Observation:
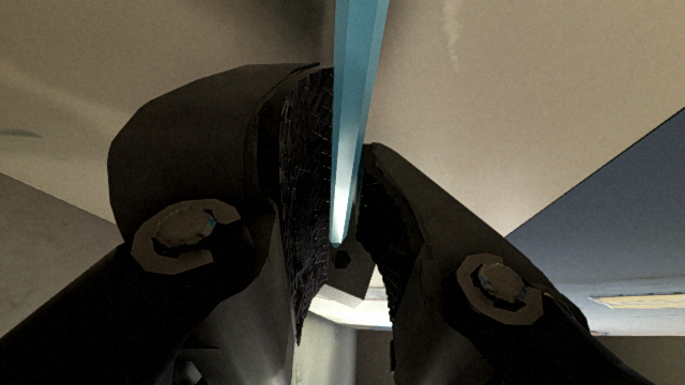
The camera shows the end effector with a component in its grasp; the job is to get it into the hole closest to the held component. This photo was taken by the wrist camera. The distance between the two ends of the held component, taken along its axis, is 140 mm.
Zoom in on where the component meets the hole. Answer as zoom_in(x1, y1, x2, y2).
zoom_in(270, 210, 380, 320)
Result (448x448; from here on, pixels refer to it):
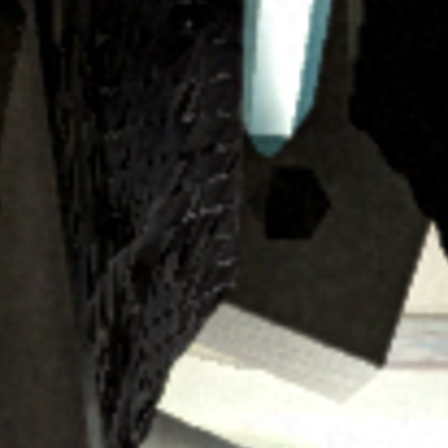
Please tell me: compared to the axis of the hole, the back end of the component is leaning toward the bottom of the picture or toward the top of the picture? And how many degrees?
6 deg up
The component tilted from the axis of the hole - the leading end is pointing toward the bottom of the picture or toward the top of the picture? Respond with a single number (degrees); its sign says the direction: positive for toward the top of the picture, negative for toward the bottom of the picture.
-6
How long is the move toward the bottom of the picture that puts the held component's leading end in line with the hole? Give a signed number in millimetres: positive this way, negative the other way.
5
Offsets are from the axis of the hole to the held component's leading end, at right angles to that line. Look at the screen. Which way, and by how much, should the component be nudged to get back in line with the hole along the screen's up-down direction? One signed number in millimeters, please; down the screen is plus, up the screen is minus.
+5 mm
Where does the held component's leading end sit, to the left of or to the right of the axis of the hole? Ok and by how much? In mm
3 mm left
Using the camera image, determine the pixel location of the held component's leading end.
[266, 154]
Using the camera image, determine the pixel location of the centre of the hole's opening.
[289, 202]
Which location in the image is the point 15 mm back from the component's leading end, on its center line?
[272, 97]
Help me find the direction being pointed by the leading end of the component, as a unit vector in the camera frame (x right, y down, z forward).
[-0.06, 0.53, 0.84]
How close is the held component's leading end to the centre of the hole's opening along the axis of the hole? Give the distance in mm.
Unclear when looking along the axis: roughly 0 to 8 mm. A look from the side would settle it.
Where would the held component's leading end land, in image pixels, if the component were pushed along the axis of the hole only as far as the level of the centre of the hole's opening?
[265, 160]
